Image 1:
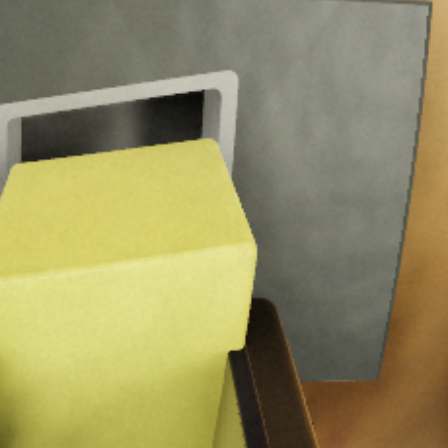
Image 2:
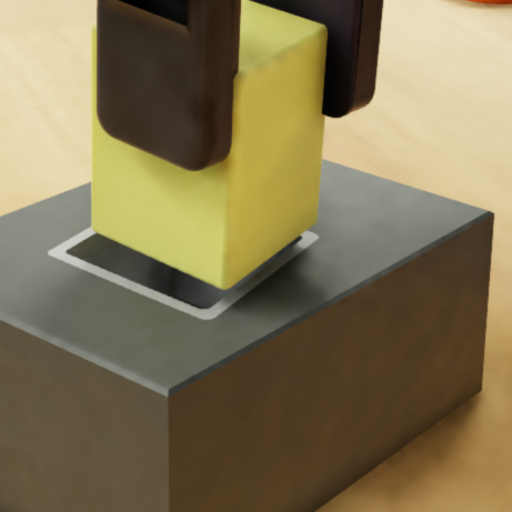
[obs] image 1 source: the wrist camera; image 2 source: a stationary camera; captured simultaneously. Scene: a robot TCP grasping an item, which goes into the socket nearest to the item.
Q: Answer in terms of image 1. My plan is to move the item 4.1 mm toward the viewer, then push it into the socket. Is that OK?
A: Not yet. Tilt the item's tail end 2.8 degrees toward the viewer, pivoting on its leading end. Then make that move, and push it straight in.
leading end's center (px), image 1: (110, 243)
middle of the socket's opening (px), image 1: (110, 206)
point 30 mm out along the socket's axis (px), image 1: (109, 303)
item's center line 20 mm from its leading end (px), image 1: (109, 318)
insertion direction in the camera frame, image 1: [0.06, -0.26, 0.97]
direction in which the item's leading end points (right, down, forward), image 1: [0.06, -0.30, 0.95]
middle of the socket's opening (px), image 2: (186, 244)
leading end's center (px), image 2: (206, 228)
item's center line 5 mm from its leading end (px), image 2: (207, 199)
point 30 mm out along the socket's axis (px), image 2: (185, 63)
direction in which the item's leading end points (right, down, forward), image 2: [-0.07, 0.93, 0.37]
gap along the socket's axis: 3.9 mm
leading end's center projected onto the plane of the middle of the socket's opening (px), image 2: (206, 251)
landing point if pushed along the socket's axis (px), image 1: (110, 233)
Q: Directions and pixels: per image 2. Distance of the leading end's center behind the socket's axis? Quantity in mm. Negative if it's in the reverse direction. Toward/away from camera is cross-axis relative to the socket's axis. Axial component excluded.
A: -2.6
